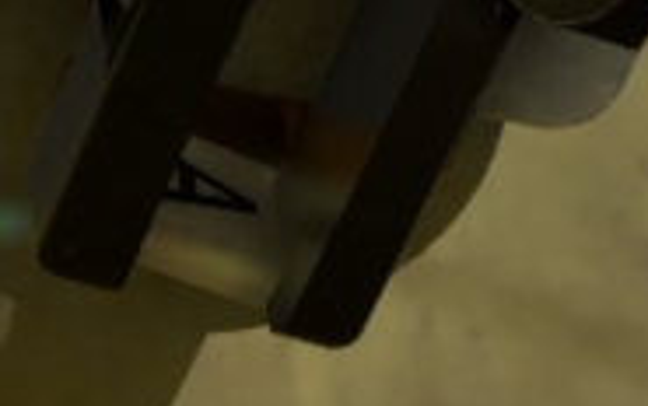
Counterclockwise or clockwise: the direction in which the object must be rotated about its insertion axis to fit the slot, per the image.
counterclockwise
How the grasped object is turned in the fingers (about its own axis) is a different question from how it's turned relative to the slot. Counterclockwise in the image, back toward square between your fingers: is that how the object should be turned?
Yes
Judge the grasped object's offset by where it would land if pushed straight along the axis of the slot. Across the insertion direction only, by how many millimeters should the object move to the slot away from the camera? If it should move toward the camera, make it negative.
-3.0 mm
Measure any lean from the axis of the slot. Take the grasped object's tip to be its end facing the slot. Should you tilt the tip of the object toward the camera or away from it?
toward
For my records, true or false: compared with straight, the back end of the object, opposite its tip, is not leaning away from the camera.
True
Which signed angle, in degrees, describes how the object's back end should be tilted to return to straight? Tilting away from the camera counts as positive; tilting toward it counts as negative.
+6.1°
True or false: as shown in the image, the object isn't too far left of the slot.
False
